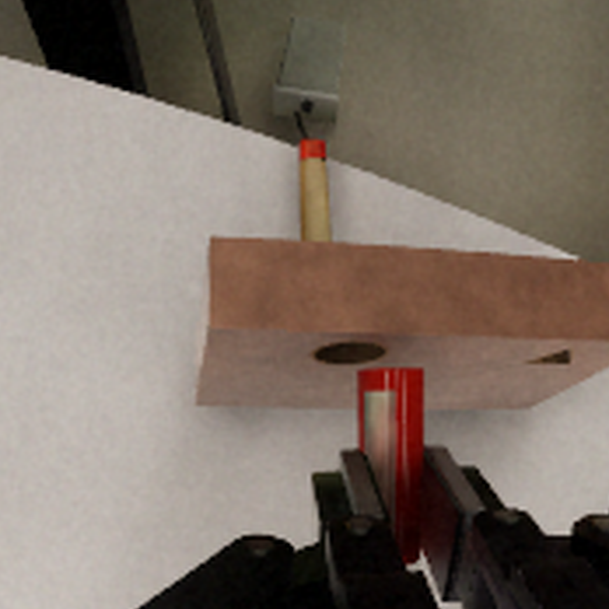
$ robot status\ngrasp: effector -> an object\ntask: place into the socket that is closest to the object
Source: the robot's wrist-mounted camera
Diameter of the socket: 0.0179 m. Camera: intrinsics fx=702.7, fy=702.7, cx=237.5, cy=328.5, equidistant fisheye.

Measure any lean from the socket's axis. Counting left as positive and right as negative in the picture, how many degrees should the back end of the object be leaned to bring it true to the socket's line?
-2°
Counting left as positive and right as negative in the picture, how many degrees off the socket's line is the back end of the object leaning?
2°
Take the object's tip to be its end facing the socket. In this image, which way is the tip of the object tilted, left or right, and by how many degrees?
Right, 2 degrees
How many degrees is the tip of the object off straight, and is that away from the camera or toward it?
15°, toward the camera
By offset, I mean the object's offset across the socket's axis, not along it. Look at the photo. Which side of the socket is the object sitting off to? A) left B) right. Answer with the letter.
B
